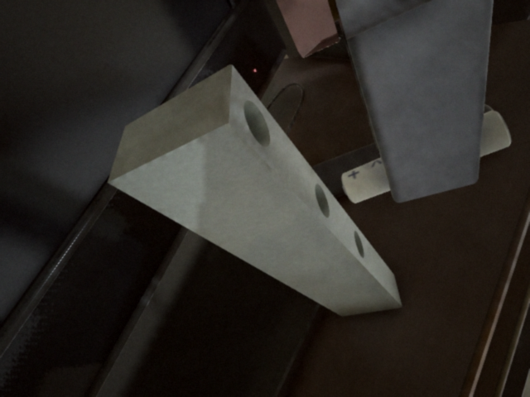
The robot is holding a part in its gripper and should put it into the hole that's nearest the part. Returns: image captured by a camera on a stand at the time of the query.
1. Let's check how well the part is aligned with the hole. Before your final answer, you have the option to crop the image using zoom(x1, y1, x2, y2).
zoom(300, 140, 410, 250)
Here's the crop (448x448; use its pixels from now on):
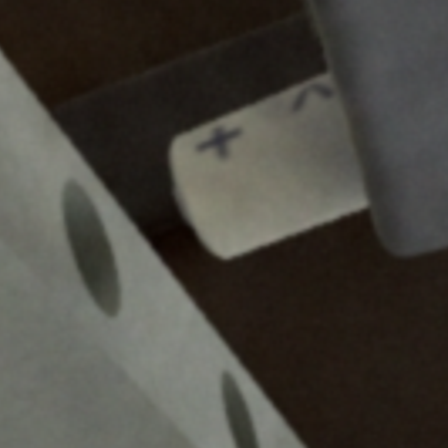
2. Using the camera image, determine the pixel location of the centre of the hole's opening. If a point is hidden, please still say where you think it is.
[92, 248]
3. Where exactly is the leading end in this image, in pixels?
[183, 205]
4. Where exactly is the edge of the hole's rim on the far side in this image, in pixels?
[109, 242]
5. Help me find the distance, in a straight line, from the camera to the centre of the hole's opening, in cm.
10.9 cm
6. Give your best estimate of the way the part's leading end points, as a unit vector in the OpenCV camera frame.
[-0.82, 0.36, 0.45]
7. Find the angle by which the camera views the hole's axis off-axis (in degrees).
75°
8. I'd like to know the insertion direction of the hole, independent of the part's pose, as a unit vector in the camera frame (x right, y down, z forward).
[-0.86, 0.30, 0.42]
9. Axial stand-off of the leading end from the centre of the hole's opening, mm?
8.4 mm
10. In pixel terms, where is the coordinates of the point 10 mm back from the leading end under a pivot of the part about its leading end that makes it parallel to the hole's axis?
[309, 164]
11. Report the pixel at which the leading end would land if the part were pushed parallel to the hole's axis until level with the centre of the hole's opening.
[84, 236]
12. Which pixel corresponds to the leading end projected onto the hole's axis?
[190, 216]
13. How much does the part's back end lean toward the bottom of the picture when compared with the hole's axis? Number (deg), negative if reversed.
-4
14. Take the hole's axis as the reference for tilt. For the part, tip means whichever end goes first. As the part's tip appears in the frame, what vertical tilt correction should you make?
Tip tilted up
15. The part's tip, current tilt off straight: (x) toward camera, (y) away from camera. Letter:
y
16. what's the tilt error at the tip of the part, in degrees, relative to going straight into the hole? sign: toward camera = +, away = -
-2°
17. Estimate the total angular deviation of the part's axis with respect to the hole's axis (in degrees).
5°
